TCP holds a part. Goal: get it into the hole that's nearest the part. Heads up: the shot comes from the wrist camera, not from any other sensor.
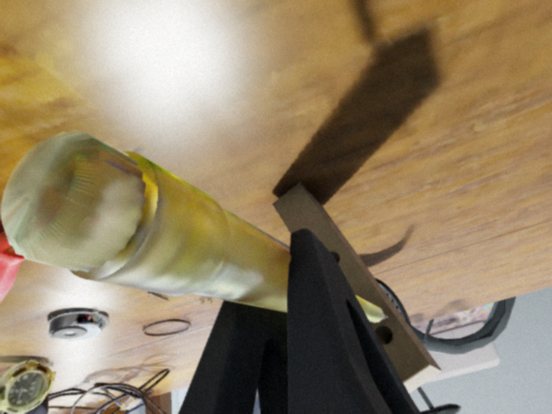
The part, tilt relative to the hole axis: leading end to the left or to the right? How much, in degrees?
left, 1 deg
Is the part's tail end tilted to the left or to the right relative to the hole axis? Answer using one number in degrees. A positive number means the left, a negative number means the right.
-1
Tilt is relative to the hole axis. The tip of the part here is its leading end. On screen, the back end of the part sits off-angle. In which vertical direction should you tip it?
Up
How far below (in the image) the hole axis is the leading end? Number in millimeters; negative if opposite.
-6
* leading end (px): (384, 317)
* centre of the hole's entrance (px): (383, 335)
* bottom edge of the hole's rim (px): (384, 344)
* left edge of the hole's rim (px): (374, 335)
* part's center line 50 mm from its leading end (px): (346, 303)
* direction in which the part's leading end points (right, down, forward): [0.45, 0.31, 0.84]
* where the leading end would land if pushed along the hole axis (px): (385, 318)
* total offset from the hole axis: 6 mm
